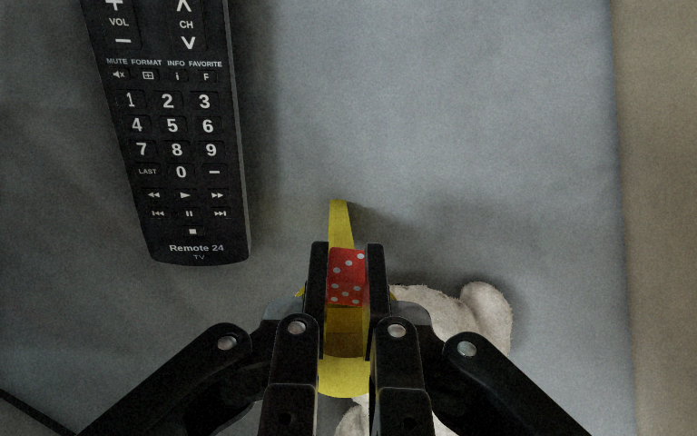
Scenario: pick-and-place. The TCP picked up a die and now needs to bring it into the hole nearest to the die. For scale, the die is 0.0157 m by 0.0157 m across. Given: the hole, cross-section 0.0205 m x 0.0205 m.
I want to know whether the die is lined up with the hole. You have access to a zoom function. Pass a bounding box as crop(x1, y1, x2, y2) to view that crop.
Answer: crop(300, 230, 420, 350)
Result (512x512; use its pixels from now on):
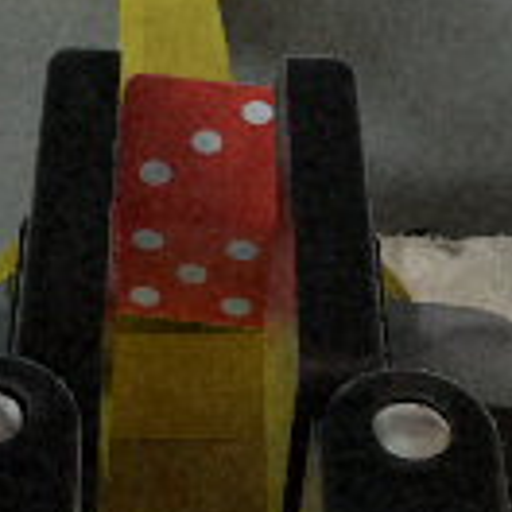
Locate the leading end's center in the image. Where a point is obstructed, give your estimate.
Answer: (198, 255)
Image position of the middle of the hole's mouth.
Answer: (194, 347)
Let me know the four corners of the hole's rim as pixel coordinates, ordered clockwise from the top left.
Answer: (81, 267), (294, 265), (318, 435), (82, 438)
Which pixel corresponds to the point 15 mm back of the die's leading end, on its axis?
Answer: (206, 147)
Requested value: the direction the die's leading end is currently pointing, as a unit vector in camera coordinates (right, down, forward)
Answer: [-0.05, 0.72, 0.69]
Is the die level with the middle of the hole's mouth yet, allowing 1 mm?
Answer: no
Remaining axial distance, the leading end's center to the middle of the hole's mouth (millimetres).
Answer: 9.4 mm
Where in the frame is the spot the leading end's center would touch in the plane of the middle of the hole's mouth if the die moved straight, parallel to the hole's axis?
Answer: (193, 328)
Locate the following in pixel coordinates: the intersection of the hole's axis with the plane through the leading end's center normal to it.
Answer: (199, 274)
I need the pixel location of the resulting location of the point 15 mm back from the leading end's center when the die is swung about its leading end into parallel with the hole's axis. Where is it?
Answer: (206, 129)
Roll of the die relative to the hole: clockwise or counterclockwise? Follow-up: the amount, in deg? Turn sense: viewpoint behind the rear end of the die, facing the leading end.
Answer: clockwise, 9 deg
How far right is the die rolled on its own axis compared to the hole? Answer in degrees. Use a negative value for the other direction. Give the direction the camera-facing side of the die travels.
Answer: -9
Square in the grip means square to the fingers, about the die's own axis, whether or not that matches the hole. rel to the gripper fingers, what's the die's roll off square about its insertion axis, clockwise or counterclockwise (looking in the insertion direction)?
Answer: clockwise
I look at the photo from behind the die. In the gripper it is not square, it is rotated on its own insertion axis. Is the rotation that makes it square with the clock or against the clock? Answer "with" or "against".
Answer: against
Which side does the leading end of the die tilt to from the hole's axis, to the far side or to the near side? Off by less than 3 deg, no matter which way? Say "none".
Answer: far side
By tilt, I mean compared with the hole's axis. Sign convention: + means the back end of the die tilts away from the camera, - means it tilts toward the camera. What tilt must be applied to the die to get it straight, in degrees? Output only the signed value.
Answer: +8
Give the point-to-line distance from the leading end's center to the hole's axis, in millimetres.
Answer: 2.4 mm
